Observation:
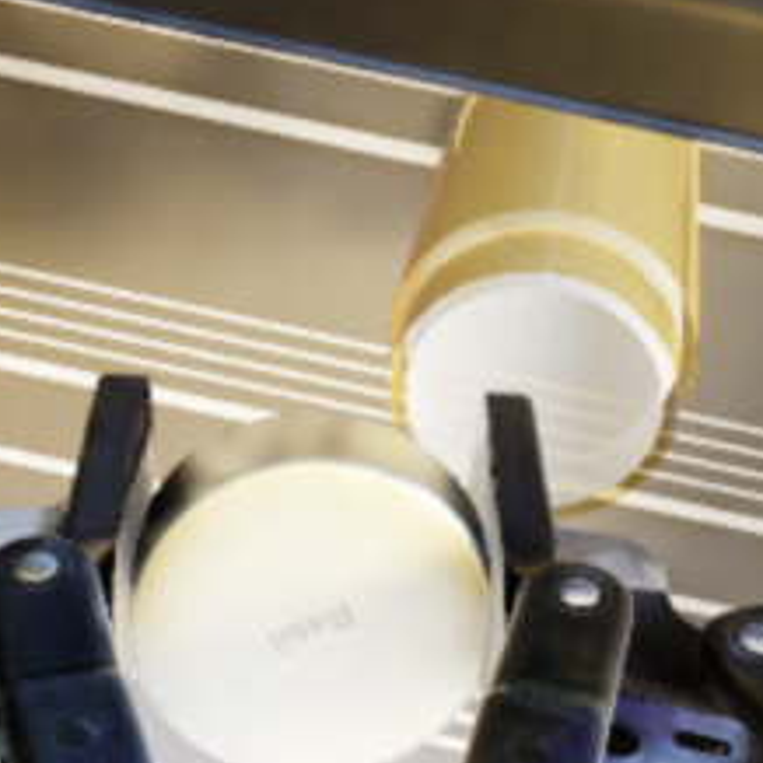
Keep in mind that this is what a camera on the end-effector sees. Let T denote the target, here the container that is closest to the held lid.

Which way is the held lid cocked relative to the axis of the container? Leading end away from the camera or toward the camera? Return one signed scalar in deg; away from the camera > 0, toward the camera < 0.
12.0
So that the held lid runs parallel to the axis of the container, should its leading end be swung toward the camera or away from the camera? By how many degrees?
toward, 12.0°
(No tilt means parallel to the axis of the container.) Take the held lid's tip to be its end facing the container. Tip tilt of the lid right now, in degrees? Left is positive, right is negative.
+9.9°
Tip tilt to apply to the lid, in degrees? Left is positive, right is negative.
-9.9°
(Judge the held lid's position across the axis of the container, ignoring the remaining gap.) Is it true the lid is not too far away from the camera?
No
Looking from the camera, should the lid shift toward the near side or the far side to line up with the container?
Near side
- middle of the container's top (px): (538, 359)
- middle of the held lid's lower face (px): (311, 574)
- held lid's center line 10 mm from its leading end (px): (311, 614)
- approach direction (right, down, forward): [0.15, -0.60, 0.78]
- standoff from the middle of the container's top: 41.9 mm
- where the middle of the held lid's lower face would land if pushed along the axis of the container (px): (367, 396)
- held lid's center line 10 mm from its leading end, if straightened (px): (294, 626)
